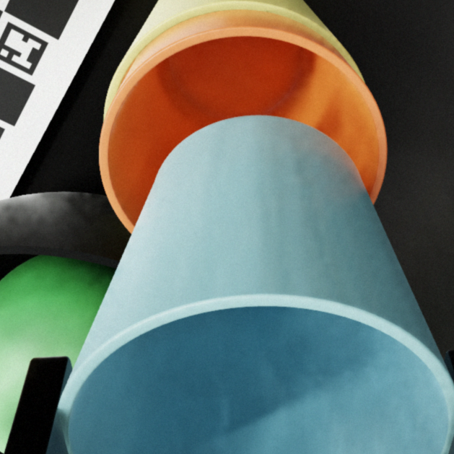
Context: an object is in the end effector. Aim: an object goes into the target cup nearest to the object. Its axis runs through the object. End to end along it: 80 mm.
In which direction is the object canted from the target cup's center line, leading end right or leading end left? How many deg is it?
Right, 4°
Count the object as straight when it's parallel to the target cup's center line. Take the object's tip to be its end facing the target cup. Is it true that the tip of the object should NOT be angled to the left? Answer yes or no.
no
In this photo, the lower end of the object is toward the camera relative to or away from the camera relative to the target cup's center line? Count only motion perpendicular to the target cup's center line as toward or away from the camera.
Away
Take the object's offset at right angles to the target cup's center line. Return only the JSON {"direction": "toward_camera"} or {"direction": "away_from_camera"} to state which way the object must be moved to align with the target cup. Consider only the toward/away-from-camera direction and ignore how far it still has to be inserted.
{"direction": "toward_camera"}
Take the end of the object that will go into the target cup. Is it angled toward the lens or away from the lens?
Toward the lens
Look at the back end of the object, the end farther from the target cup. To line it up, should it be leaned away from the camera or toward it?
Toward it
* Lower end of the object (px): (259, 205)
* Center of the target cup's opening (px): (246, 166)
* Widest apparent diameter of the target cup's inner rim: 269 px
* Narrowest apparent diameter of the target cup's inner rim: 234 px
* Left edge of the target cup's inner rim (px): (110, 181)
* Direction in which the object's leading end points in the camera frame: [-0.07, -0.63, 0.78]
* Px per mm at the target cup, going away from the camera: 3.2
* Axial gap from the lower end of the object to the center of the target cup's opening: 4.6 mm
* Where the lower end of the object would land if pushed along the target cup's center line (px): (258, 196)
